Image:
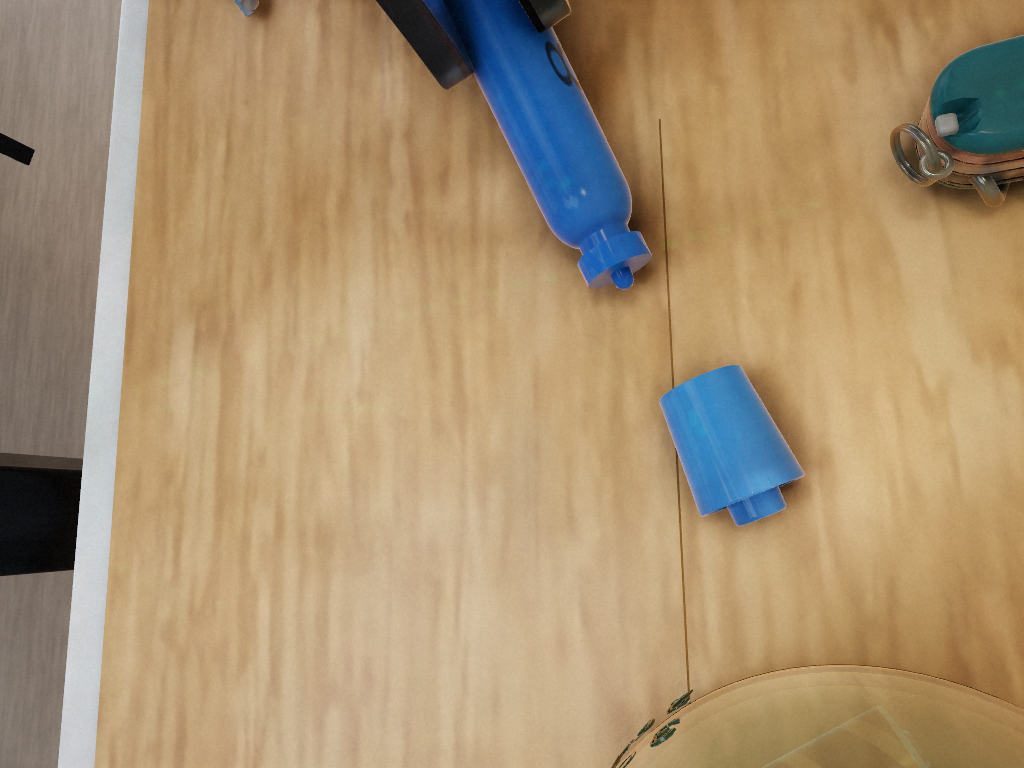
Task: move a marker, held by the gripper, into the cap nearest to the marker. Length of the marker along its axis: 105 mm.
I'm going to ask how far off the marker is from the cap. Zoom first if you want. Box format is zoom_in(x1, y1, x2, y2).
zoom_in(420, 60, 820, 460)
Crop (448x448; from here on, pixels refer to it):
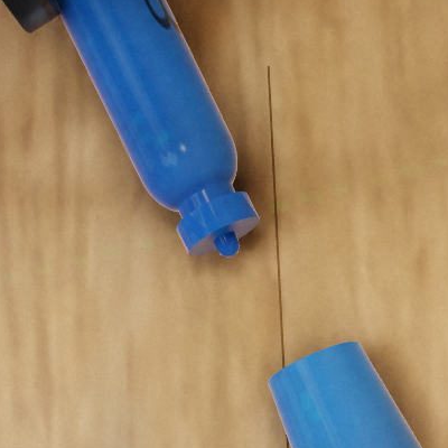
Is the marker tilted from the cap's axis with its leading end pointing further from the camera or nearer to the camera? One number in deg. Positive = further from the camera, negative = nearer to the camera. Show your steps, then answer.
Leading end at (233,255)
30 mm back along its center line: (158,102)
If it were straight, that would be at (165,108)
The difference has a component of 10.3 px nearer to the camera
At about 2.93 px/mm, that's 10.3 / 2.93 = 3.5 mm
Its back end leans asin(3.5 / 30) = 7° that way, so its leading end points further from the camera
Final answer: 7
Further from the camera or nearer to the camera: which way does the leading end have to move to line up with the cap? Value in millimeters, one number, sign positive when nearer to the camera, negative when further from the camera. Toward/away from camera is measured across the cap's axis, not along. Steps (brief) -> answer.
Leading end at (233,255), cap at (312,362)
Gap along the axis ≈ 21.9 mm
Pushed straight in, it lands at (287,374)
Its miss has a component of 0.7 px further from the camera
Scale that way ≈ 1.12 px/mm
Offset = 0.7 / 1.12 = 0.6 mm
Final answer: 0.6
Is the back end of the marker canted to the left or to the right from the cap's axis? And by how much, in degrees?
left, 1°
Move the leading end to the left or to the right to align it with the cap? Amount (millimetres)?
right, 4.3 mm
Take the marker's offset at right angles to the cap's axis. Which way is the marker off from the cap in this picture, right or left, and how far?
Left, 4.3 mm
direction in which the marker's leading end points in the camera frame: [0.40, 0.90, -0.16]
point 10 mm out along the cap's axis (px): (286,307)
